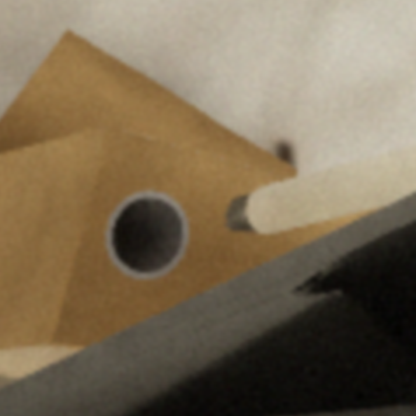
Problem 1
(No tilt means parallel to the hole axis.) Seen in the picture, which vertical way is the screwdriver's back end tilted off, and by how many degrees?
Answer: Up, 3°

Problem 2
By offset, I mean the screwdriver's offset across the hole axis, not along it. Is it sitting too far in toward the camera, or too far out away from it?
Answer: Too far in toward the camera

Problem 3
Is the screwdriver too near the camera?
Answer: Yes
